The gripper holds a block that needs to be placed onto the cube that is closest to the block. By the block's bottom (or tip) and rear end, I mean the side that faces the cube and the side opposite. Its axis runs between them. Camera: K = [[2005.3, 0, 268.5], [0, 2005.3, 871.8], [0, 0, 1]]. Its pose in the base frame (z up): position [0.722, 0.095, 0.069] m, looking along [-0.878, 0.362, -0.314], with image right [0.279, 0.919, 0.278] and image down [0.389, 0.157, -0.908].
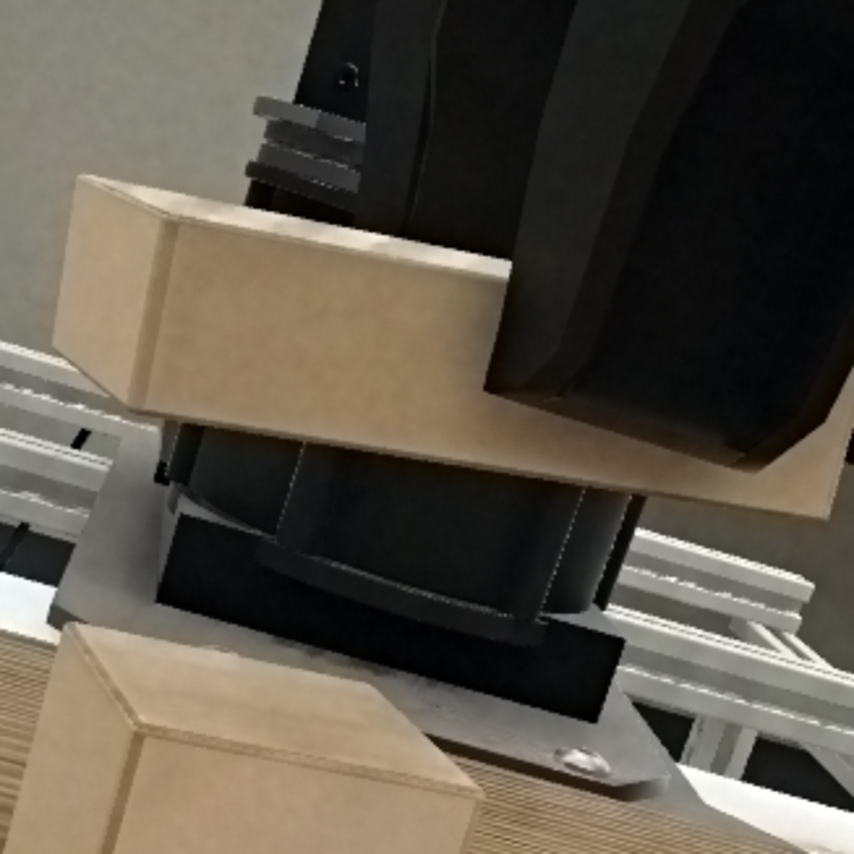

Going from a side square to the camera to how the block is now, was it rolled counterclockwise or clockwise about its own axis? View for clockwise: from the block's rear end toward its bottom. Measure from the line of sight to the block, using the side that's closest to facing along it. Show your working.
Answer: Across its bottom, its midline runs from (85, 379) to (749, 488)
Square to the camera, that would run from (84, 358) to (798, 516)
So it's rolled about 24° counterclockwise
Answer: counterclockwise
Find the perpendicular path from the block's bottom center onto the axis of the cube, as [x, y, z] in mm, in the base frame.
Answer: [3.2, -9.1, 0.0]
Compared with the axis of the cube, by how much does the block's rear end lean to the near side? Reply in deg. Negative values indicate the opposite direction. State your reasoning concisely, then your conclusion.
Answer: If it were straight, the block would be seen about 85° from end-on
It's seen about 83° from end-on
Its rear end leans 85 - 83 = 2° to the near side, so its bottom points to the far side
Answer: 2
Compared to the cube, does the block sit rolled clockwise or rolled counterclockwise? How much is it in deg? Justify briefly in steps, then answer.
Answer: Across its bottom, its midline runs from (85, 379) to (749, 488)
Matched to the cube, that would run from (84, 378) to (752, 489)
So it's rolled about 1° counterclockwise
Answer: counterclockwise, 1°
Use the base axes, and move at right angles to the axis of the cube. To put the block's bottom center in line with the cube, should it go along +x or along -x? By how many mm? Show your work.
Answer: Move right ≈ -7.3 mm, along [0.38, 0.93, 0.00]
Move to the far side ≈ -6.4 mm, along [-0.93, 0.38, 0.00]
x: -7.3 × 0.38 + -6.4 × -0.93 = 3.2 mm
Answer: +x, 3.2 mm
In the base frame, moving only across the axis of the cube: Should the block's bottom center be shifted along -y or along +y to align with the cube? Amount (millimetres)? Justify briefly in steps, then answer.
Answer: Move right ≈ -7.3 mm, along [0.38, 0.93, 0.00]
Move to the far side ≈ -6.4 mm, along [-0.93, 0.38, 0.00]
y: -7.3 × 0.93 + -6.4 × 0.38 = -9.2 mm
Answer: -y, 9.2 mm
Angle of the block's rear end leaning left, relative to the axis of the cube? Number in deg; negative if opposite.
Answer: 5
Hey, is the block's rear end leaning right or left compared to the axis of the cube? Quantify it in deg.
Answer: left, 5°
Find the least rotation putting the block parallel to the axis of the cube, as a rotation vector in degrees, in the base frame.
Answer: [-5, 0, 0]
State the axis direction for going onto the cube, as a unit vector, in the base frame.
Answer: [0.00, 0.00, -1.00]
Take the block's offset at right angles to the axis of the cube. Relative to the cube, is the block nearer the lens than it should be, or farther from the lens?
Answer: Farther
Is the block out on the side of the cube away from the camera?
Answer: Yes
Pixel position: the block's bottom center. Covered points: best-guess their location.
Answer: (438, 437)
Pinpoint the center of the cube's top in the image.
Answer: (267, 701)
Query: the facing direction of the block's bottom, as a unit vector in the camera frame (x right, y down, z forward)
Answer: [-0.20, 0.92, 0.34]
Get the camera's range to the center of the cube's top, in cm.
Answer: 16.8 cm
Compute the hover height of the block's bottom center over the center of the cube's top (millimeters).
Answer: 24.1 mm
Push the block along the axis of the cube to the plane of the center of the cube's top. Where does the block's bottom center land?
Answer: (353, 709)
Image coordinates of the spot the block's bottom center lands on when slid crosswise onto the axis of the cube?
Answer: (351, 418)
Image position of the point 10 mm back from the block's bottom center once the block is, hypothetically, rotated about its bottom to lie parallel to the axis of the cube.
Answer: (476, 317)
